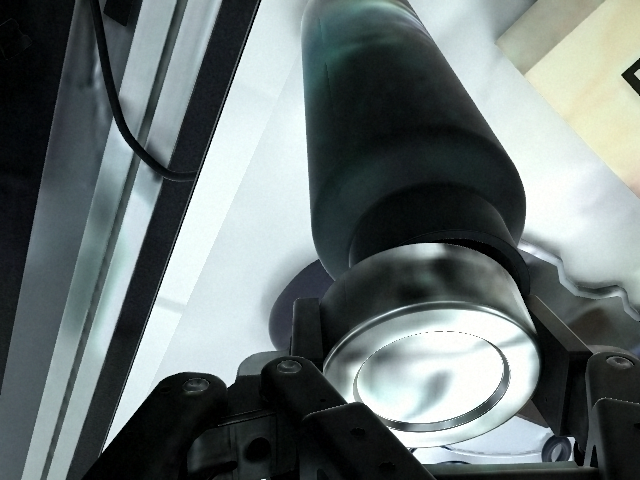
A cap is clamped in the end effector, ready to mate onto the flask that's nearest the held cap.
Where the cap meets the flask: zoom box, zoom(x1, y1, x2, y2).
zoom(240, 130, 590, 480)
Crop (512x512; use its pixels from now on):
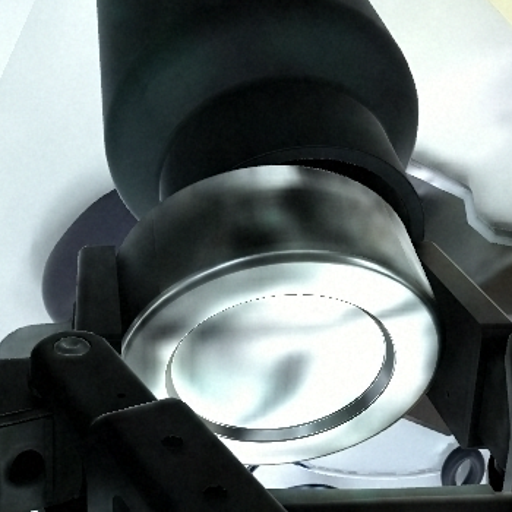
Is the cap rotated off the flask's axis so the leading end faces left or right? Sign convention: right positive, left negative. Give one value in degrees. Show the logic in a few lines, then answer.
Leading end at (259, 280)
20 mm back along its center line: (277, 365)
If it were straight, that would be at (279, 362)
The difference has a component of 2.6 px left
At about 5.9 px/mm, that's 2.6 / 5.9 = 0.4 mm
Its back end leans asin(0.4 / 20) = 1° that way, so its leading end points right
Final answer: +1
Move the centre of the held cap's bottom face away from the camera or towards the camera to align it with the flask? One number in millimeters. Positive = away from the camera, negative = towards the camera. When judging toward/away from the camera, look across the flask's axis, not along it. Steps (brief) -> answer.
Leading end at (259, 280), flask at (296, 251)
Gap along the axis ≈ 3.1 mm
Pushed straight on, it lands at (256, 269)
Its miss has a component of 7.6 px away from the camera
Scale that way ≈ 3.81 px/mm
Offset = 7.6 / 3.81 = 2.0 mm
Final answer: -2.0
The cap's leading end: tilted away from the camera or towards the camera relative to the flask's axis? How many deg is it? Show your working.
If it were straight, the cap would be seen about 45° from end-on
It's seen about 47° from end-on
Its back end leans 47 - 45 = 2° away from the camera, so its leading end points towards the camera
Final answer: Towards, 2°
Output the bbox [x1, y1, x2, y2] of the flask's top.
[169, 146, 426, 339]
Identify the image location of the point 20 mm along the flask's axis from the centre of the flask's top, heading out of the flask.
(321, 329)
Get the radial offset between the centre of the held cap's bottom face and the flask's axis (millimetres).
8.6 mm
